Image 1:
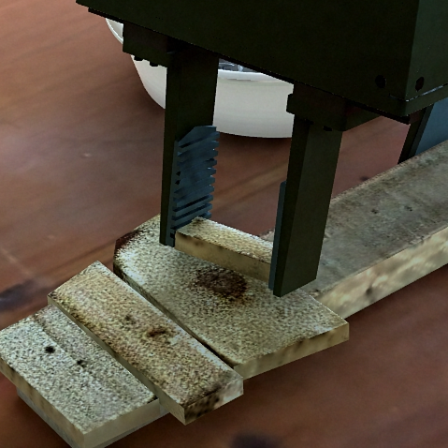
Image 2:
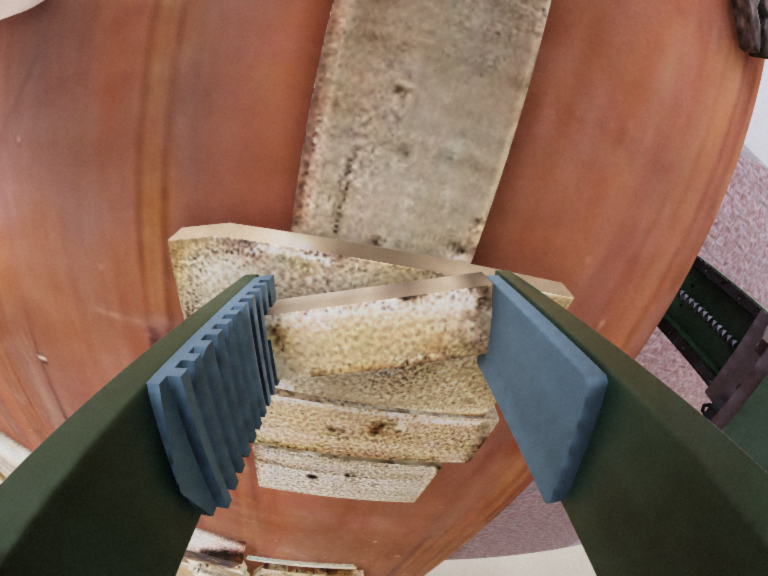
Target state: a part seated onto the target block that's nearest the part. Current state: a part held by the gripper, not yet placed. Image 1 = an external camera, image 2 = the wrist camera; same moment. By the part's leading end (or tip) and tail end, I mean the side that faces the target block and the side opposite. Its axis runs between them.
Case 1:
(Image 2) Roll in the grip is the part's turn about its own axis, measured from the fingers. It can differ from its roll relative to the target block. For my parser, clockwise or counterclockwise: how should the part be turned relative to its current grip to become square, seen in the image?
clockwise

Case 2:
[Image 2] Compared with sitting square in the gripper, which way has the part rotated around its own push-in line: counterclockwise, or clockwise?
It has rotated counterclockwise, by 7 degrees.

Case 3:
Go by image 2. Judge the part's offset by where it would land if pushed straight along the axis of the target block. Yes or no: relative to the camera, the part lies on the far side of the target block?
No

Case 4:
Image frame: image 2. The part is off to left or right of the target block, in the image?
Right

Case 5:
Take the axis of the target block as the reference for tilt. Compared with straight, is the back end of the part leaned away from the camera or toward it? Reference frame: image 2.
Toward the camera

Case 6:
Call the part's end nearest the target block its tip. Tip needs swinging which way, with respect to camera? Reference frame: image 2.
Toward the camera.
